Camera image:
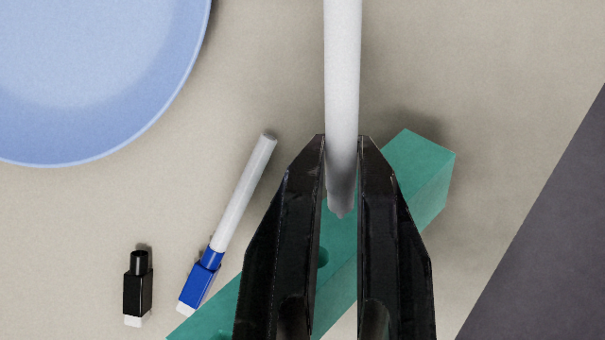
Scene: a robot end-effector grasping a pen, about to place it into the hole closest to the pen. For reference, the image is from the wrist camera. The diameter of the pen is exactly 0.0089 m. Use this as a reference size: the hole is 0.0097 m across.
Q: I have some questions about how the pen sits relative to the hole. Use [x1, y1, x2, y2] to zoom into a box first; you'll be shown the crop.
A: [250, 100, 460, 310]
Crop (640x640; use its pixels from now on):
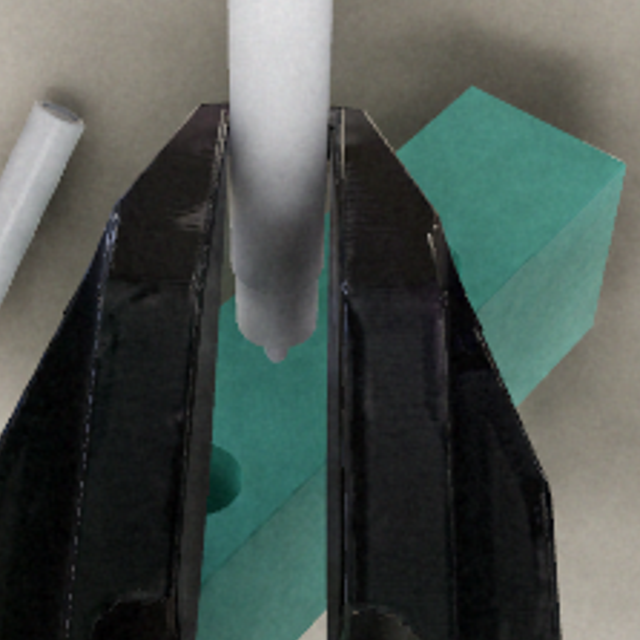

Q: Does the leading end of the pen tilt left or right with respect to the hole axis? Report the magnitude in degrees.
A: left, 0.4 degrees

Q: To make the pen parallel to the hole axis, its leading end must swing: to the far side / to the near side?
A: far side

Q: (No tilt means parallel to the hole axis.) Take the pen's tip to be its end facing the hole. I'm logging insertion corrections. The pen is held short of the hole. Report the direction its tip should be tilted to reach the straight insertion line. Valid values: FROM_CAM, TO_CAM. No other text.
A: FROM_CAM

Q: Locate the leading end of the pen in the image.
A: [276, 358]

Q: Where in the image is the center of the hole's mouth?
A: [198, 478]

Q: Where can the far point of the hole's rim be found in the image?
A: [198, 442]

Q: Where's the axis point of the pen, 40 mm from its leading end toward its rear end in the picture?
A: [280, 40]

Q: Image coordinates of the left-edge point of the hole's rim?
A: [155, 479]

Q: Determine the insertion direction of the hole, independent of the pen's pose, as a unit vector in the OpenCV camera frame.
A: [0.05, 0.70, 0.71]

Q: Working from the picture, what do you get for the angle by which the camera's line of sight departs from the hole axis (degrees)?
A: 35.5 degrees

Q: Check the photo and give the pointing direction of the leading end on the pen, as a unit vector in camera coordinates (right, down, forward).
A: [0.04, 0.74, 0.67]

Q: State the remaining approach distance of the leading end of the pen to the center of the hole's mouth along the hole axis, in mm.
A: 21 mm

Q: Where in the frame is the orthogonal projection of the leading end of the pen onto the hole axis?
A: [192, 359]

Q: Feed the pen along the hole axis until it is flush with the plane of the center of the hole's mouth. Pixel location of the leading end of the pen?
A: [276, 477]
